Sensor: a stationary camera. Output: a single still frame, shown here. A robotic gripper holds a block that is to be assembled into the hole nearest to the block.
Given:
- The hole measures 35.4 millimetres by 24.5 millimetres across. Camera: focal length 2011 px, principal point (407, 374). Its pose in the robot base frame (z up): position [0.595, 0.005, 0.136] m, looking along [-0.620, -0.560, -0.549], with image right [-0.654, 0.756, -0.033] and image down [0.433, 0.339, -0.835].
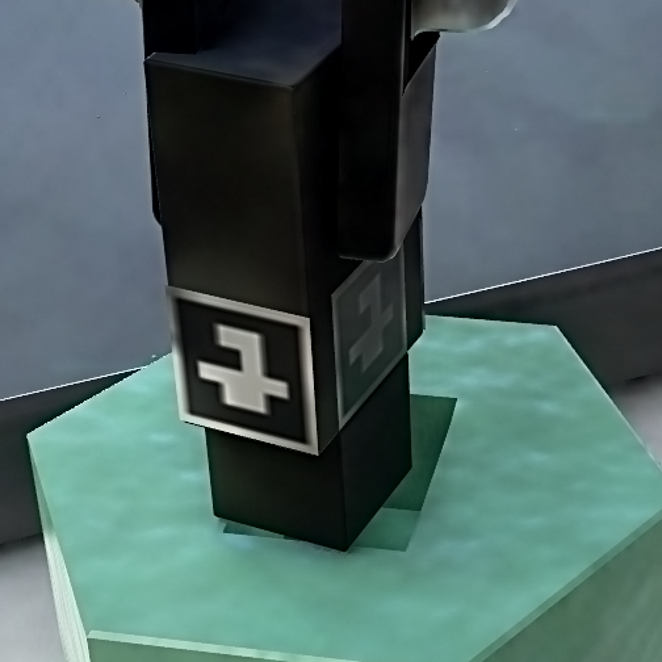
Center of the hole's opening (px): (345, 462)
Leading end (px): (314, 492)
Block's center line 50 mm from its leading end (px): (291, 154)
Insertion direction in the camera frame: [0.03, 0.83, 0.55]
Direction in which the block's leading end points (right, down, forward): [0.03, 0.83, 0.56]
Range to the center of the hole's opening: 27.2 cm
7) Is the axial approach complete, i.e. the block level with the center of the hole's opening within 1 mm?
Yes
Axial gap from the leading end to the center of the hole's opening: 0.5 mm
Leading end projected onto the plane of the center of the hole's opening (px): (314, 495)
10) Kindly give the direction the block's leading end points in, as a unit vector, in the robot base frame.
[0.00, -0.01, -1.00]
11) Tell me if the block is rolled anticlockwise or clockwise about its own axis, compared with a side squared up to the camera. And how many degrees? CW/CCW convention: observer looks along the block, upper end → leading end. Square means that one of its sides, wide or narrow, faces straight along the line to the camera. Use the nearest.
Clockwise, 30°
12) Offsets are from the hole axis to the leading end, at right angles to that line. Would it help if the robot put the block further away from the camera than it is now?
Yes
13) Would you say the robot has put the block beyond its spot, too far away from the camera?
No
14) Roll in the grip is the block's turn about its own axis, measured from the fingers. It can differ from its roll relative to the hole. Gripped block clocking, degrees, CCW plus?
-14°
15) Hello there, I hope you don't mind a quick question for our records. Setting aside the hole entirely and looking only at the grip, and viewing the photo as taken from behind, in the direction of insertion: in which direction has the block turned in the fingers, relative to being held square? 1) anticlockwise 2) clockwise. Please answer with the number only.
2
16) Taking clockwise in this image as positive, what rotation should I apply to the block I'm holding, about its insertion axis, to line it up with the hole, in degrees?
-14°
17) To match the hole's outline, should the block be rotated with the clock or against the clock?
against
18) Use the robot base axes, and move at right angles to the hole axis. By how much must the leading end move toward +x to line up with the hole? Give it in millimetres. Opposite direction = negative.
-8.1
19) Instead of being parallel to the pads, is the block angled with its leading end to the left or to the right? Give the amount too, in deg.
Right, 2°
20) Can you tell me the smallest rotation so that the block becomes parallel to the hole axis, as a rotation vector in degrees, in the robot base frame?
[0, 0, 0]
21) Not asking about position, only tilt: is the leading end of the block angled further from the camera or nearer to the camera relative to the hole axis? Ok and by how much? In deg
0°
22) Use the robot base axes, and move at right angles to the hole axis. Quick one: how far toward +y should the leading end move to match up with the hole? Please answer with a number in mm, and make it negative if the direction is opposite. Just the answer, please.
-1.9
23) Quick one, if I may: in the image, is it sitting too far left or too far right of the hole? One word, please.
left
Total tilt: 0°
